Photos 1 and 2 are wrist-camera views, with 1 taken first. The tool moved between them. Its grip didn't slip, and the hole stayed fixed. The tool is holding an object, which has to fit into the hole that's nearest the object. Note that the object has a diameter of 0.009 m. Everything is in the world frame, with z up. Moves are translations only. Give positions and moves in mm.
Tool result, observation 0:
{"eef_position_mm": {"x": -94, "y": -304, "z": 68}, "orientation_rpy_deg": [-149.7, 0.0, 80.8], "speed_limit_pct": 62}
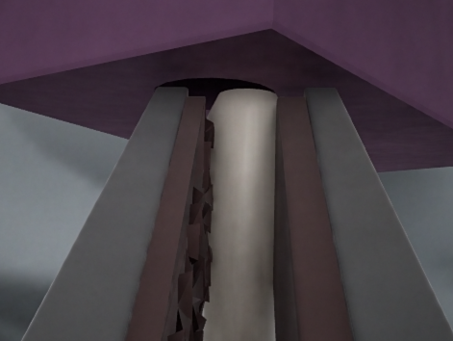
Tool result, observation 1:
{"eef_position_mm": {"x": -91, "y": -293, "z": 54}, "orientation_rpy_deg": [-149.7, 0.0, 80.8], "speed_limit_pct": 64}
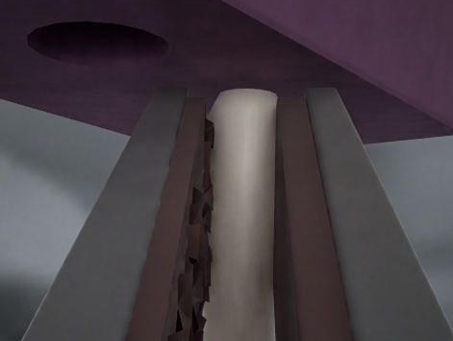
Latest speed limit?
64%
